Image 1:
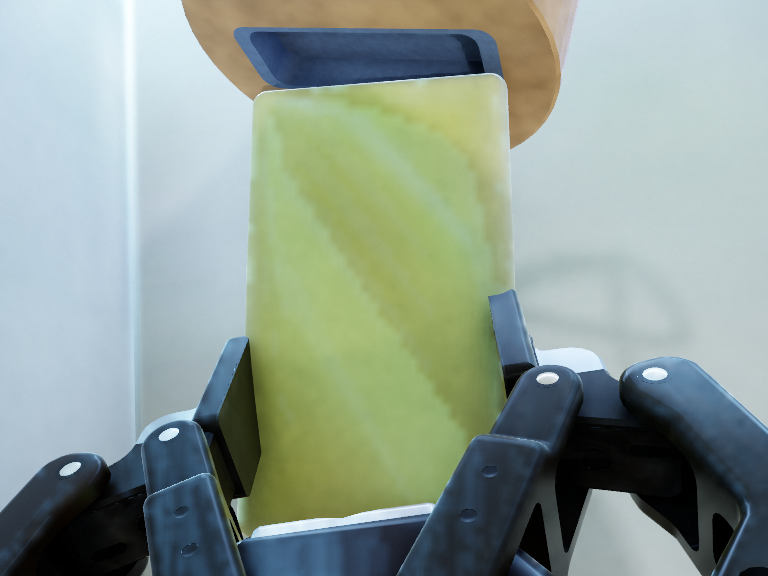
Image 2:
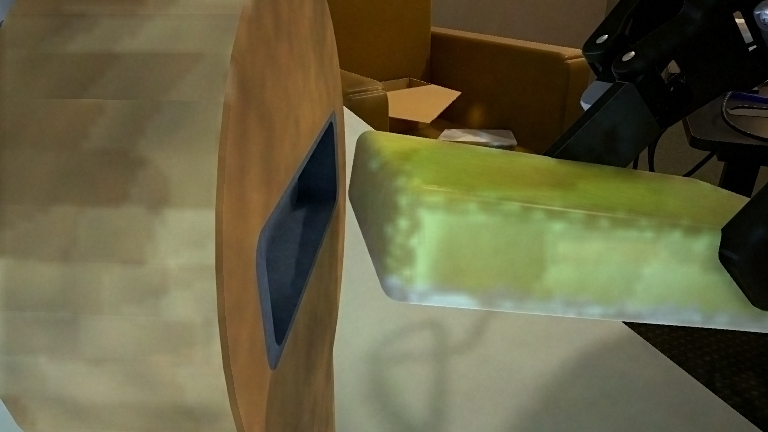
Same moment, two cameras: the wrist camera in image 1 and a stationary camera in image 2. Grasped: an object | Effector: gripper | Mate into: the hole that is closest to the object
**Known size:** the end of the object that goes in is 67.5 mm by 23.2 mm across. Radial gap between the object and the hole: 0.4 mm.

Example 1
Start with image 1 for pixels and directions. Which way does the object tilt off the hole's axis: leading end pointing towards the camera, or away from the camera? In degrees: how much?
towards, 4°
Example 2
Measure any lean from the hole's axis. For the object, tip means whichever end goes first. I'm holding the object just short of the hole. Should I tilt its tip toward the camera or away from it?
Away from the camera.
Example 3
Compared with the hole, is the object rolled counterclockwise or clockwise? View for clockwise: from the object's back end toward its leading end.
clockwise
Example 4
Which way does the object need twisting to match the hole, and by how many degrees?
Counterclockwise, 9°
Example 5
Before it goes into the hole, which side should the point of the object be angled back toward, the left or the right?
It should be angled back toward the right.
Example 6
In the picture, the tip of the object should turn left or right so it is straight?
right
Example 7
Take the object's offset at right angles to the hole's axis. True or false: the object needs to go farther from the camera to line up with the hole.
True
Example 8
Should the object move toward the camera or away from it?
away
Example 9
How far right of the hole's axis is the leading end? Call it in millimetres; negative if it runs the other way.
+7
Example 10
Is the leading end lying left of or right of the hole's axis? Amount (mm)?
right, 7 mm
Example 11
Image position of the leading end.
x=381, y=96
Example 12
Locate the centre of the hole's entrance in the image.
x=365, y=62
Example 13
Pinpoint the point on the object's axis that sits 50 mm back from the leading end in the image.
x=381, y=275
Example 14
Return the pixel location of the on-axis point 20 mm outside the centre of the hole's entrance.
x=346, y=121
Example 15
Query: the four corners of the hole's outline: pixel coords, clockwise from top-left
x=244, y=31, x=475, y=34, x=490, y=94, x=279, y=84
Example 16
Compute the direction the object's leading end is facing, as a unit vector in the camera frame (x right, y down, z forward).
[0.00, -0.98, 0.20]
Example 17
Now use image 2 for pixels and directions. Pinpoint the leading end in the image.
x=365, y=197
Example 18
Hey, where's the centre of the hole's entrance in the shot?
x=310, y=212
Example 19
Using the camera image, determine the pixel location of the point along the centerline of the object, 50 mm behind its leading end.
x=558, y=220
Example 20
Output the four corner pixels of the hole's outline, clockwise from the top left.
x=333, y=116, x=337, y=197, x=277, y=356, x=262, y=239
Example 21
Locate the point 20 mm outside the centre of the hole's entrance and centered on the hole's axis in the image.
x=400, y=214
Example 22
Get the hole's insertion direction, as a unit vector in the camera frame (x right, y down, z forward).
[-1.00, -0.03, 0.08]
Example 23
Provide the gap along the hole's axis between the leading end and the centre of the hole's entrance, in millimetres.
11 mm
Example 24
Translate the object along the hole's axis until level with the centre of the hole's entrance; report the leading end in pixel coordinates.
x=317, y=196
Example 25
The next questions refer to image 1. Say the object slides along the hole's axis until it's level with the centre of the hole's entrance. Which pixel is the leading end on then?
x=392, y=62
